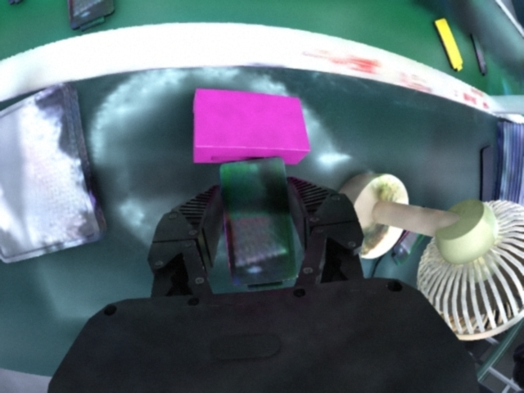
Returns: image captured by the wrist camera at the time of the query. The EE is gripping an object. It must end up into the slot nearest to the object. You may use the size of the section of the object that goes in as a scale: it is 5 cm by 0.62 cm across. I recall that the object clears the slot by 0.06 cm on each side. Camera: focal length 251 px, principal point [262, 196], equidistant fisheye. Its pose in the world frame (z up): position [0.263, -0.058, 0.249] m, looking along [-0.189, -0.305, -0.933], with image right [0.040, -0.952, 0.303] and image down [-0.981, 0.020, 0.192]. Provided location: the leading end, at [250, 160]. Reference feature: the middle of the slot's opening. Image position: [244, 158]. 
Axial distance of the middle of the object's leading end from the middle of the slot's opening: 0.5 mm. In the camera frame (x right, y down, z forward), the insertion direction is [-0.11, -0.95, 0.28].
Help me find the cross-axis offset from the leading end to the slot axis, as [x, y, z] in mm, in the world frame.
[0.5, 5.2, 0.9]

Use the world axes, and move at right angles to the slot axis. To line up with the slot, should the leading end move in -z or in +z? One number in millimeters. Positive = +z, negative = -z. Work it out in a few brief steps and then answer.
Move right ≈ -4.7 mm, along [0.13, -0.96, 0.24]
Move away from the camera ≈ -2.4 mm, along [-0.46, -0.28, -0.85]
z: -4.7 × 0.24 + -2.4 × -0.85 = 0.9 mm
Answer: 0.9

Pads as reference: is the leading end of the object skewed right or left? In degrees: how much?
0°

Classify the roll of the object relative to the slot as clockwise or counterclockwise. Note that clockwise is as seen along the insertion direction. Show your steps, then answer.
Across its leading end, its midline runs from [221, 163] to [280, 156]
Matched to the slot, that would run from [221, 161] to [278, 159]
So it's rolled about 19° counterclockwise
Answer: counterclockwise

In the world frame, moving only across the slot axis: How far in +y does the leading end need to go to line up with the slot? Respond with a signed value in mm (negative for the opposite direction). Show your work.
Move right ≈ -4.7 mm, along [0.13, -0.96, 0.24]
Move away from the camera ≈ -2.4 mm, along [-0.46, -0.28, -0.85]
y: -4.7 × -0.96 + -2.4 × -0.28 = 5.2 mm
Answer: 5.2

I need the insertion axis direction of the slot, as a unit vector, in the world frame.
[0.88, 0.00, -0.48]

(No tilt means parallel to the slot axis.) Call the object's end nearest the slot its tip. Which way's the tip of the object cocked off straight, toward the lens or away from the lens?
Toward

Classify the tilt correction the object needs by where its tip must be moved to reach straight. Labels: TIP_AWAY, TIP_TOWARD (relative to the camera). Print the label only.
TIP_AWAY

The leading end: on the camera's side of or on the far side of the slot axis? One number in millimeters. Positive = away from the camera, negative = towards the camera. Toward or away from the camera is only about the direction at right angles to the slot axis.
2.4
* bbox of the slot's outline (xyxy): [210, 156, 277, 161]
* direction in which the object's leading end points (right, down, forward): [-0.11, -0.99, 0.12]
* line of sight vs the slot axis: 65°
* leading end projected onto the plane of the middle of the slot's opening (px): [250, 159]
